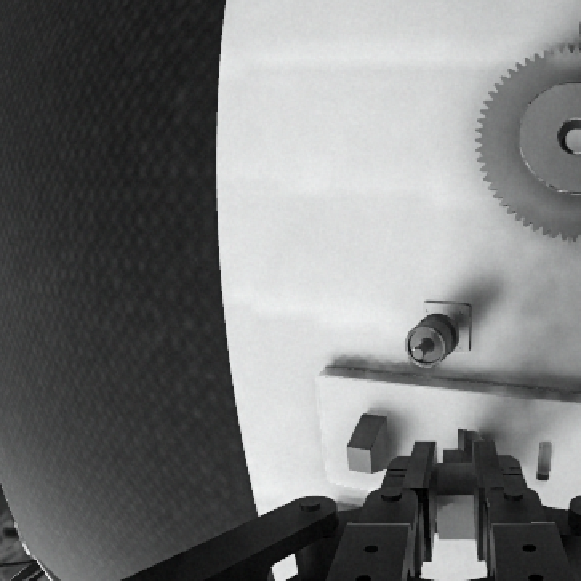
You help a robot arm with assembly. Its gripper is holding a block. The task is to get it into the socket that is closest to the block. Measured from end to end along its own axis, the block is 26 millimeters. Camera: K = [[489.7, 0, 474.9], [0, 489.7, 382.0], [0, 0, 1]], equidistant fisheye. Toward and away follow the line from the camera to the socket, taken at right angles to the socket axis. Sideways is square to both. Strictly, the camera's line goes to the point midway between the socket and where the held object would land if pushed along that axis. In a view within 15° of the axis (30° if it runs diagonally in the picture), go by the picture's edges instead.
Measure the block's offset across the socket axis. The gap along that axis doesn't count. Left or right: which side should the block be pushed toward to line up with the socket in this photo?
right
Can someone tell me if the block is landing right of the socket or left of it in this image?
It's landing left of it.
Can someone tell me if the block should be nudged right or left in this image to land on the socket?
It should be nudged right.
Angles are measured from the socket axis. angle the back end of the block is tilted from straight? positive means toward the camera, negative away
-4°
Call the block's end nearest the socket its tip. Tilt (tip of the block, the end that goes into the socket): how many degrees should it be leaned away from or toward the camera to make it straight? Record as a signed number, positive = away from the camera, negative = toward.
4°
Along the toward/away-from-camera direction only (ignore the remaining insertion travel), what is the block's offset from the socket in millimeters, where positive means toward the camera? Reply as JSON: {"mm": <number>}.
{"mm": -4}
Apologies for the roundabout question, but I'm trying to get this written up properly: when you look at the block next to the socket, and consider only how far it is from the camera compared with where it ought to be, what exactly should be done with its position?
Move it closer to the camera
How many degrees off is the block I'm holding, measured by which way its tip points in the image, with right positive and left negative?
-16°
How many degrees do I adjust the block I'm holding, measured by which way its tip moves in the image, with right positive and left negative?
16°
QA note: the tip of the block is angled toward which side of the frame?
Left
